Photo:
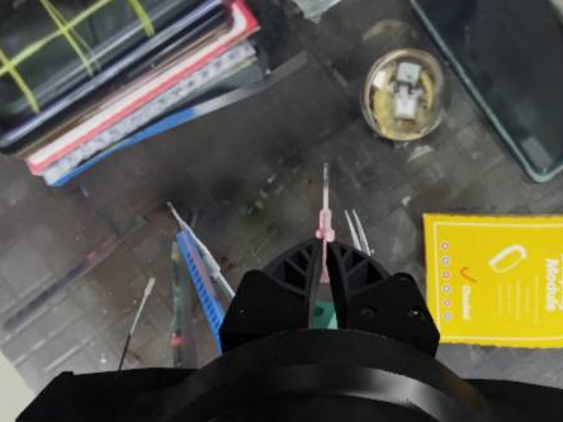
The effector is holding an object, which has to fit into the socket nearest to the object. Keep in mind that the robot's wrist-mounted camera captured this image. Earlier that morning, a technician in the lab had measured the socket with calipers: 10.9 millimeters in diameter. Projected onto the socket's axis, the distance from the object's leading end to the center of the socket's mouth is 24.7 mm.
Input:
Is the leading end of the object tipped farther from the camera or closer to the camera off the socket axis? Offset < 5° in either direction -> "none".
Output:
none
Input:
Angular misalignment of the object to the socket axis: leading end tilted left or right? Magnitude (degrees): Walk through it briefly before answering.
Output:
Leading end at (324, 278)
50 mm back along its center line: (326, 193)
If it were straight, that would be at (323, 193)
The difference has a component of 2.3 px right
At about 1.91 px/mm, that's 2.3 / 1.91 = 1.2 mm
Its rear end leans asin(1.2 / 50) = 1° that way, so its leading end points left
=> left, 1°
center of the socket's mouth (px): (315, 311)
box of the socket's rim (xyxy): [306, 306, 323, 316]
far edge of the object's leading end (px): (324, 274)
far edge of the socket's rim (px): (315, 306)
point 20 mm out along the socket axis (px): (314, 282)
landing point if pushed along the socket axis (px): (324, 314)
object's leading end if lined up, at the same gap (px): (314, 275)
